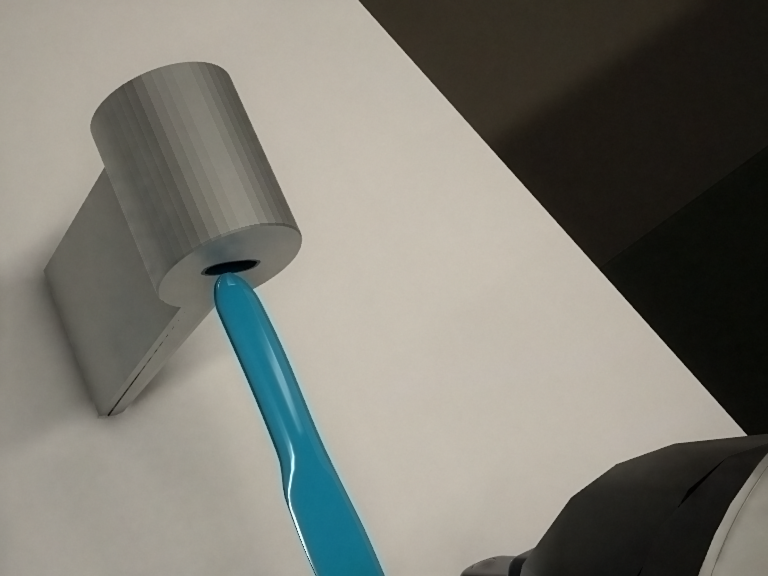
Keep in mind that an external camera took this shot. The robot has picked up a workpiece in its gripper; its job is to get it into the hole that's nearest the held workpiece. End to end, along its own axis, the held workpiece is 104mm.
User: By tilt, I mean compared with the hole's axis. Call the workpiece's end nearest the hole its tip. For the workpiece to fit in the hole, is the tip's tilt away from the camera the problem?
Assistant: No
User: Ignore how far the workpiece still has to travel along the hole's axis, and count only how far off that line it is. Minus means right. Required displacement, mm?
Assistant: -1.9 mm
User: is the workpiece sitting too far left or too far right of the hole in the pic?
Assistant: too far left
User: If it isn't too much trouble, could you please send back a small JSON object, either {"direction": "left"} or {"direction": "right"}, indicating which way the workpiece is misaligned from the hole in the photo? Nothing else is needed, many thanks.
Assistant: {"direction": "left"}
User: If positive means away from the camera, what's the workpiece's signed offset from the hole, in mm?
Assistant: -2.2 mm
